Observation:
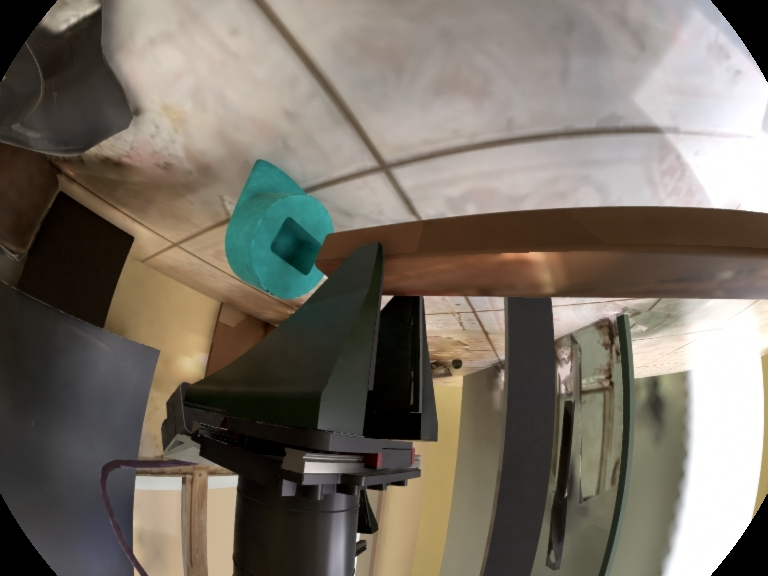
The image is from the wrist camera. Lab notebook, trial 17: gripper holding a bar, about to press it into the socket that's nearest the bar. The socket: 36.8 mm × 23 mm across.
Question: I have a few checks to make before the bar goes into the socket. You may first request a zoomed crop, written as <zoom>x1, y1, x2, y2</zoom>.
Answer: <zoom>220, 30, 680, 490</zoom>
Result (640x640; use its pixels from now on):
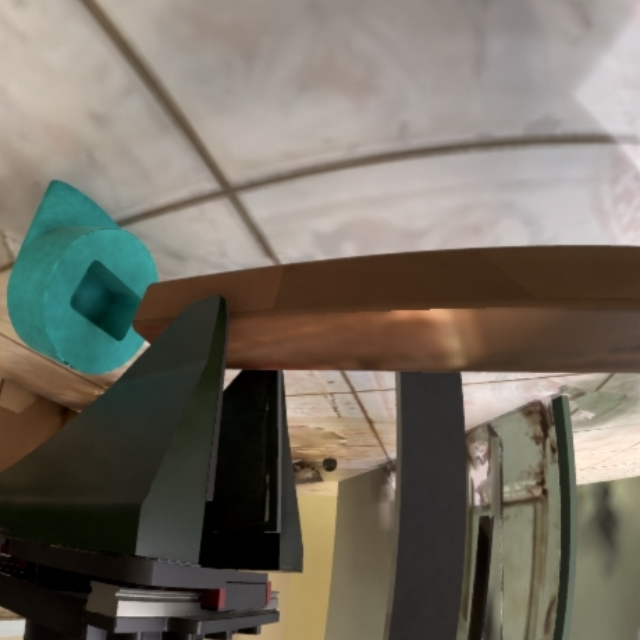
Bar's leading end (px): (167, 327)
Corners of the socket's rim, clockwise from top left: (94, 256), (144, 300), (121, 343), (67, 304)
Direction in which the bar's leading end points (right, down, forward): [-0.83, -0.01, 0.56]
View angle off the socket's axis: 40.1 degrees
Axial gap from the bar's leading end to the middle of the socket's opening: 26.9 mm
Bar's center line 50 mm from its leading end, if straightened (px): (273, 356)
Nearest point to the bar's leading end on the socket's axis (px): (151, 312)
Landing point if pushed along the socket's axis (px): (124, 316)

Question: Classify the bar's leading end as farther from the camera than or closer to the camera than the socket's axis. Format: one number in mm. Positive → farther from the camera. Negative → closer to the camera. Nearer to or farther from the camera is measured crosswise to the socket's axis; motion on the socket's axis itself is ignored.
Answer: 11.3

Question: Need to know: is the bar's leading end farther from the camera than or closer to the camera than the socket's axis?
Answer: Farther

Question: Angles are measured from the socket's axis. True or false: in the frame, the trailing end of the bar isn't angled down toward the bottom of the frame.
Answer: True

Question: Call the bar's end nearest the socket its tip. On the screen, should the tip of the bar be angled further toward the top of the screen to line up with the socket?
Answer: Yes

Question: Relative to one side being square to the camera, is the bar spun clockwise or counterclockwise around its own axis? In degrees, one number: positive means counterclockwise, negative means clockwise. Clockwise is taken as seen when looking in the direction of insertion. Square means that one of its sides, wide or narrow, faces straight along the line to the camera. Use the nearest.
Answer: -34.1

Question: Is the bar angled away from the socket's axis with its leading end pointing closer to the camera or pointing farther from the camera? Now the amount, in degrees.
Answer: Farther, 2.1 degrees

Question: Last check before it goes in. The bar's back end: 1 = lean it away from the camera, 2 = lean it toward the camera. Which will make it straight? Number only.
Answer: 1

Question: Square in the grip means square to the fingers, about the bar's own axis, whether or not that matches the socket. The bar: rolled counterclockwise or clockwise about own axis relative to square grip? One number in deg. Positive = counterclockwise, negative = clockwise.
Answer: -1.2

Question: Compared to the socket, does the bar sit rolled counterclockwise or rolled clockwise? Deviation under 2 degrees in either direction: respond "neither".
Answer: Clockwise

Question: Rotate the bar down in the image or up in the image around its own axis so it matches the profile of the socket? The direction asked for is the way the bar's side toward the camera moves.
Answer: Down
